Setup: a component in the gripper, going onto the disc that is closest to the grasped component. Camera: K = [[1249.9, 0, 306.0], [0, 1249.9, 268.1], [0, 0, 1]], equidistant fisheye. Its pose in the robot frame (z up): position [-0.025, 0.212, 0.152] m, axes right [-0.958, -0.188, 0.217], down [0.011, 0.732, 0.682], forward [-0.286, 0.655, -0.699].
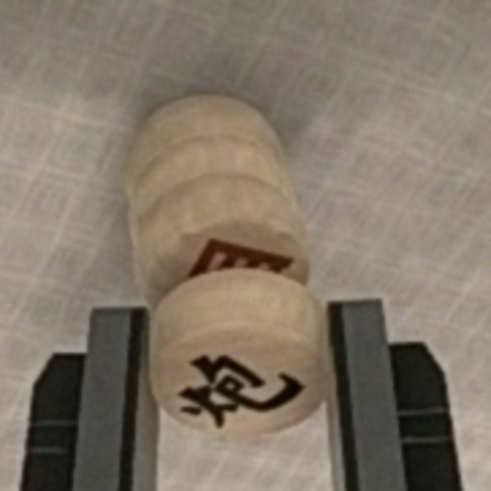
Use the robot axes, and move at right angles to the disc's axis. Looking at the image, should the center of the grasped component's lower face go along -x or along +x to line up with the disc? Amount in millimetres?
0.3 mm +x

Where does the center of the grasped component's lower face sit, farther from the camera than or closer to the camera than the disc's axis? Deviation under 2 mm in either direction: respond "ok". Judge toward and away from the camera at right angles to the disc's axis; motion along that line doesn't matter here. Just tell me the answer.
ok

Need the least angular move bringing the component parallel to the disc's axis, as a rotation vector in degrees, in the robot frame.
[4, -9, 0]

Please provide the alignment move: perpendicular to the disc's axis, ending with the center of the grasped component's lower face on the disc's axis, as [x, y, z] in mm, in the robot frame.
[0.3, -0.2, 0.0]

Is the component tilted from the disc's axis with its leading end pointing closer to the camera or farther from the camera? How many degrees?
1° closer

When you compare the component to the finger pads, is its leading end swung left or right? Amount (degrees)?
0°

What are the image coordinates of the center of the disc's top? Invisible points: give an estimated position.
[229, 284]

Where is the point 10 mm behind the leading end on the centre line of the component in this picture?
[241, 383]

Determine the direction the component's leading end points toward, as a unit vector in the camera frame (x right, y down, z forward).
[-0.05, -0.73, 0.69]

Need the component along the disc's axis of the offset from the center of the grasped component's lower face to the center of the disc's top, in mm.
7.4

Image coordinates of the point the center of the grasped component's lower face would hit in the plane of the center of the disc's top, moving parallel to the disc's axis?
[230, 285]

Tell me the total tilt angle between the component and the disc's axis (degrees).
10
